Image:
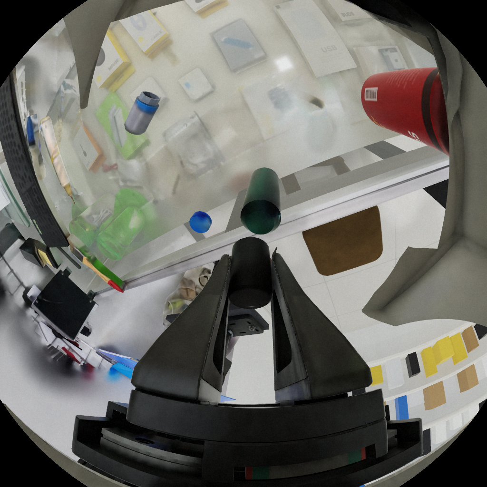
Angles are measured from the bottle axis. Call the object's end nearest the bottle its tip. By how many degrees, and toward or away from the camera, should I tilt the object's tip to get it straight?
3 degrees, away from the camera.
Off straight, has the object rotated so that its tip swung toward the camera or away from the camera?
Toward the camera
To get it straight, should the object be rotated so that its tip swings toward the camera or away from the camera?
Away from the camera
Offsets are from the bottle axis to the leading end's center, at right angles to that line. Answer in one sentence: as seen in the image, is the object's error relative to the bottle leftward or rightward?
Its error is leftward.
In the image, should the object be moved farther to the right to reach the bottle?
Yes
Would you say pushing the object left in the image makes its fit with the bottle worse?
Yes
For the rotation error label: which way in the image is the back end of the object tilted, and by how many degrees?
Right, 6°
